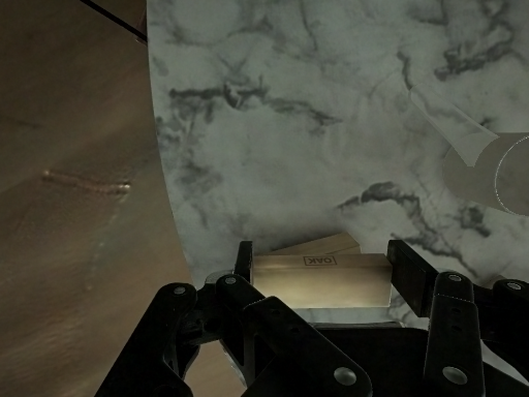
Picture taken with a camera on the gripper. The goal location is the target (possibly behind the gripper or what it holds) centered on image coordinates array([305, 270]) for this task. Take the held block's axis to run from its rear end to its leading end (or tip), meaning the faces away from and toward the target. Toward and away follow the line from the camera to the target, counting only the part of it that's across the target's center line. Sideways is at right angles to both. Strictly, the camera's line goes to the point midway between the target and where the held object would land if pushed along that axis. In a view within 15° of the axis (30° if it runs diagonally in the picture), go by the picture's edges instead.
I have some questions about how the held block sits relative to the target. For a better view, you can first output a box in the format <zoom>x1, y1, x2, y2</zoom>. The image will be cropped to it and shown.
<zoom>200, 160, 410, 370</zoom>
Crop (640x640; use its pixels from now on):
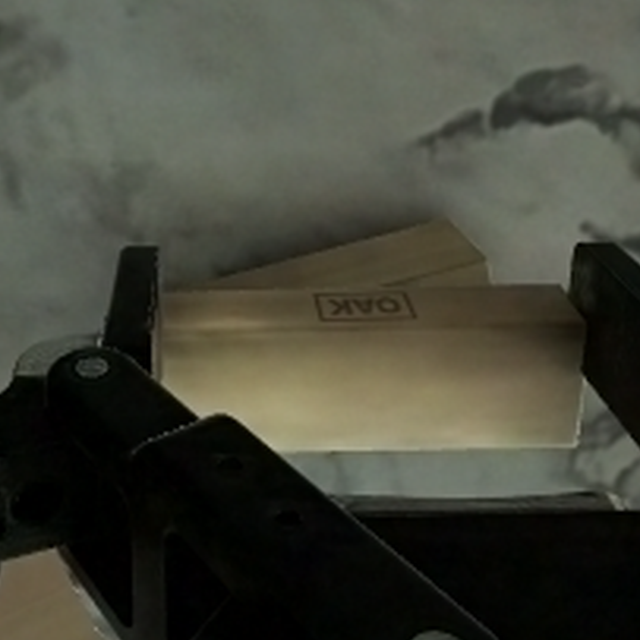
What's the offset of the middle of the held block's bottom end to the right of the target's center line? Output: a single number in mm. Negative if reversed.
5.4
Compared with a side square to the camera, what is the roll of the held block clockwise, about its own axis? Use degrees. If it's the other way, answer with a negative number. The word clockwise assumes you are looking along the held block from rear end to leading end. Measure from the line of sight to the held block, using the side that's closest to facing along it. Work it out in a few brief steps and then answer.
Across its leading end, its midline runs from (154, 349) to (554, 342)
Square to the camera, that would run from (164, 400) to (551, 290)
So it's rolled about 17° clockwise
Answer: 17
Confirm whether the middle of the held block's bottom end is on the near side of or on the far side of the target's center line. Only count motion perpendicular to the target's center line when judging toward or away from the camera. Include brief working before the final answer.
Leading end at (354, 346), target at (320, 336)
Gap along the axis ≈ 14.9 mm
Pushed straight on, it lands at (338, 311)
Its miss has a component of 16.0 px to the near side
Scale that way ≈ 4.47 px/mm
Offset = 16.0 / 4.47 = 3.6 mm
Answer: near side
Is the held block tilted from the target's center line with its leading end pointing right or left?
right
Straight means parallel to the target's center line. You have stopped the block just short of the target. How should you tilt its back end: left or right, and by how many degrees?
Right, 5°
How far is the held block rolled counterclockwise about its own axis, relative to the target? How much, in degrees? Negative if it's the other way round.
-13
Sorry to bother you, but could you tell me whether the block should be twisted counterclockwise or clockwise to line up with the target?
Counterclockwise
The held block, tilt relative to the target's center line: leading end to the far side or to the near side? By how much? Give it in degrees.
near side, 3°
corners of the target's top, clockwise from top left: (134, 350), (489, 257), (502, 323), (154, 414)
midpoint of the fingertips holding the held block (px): (355, 272)
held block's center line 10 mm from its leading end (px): (364, 376)
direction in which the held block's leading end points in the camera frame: [-0.01, -0.31, 0.95]
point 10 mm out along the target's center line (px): (330, 360)
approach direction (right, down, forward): [-0.06, -0.22, 0.97]
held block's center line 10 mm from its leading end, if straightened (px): (367, 372)
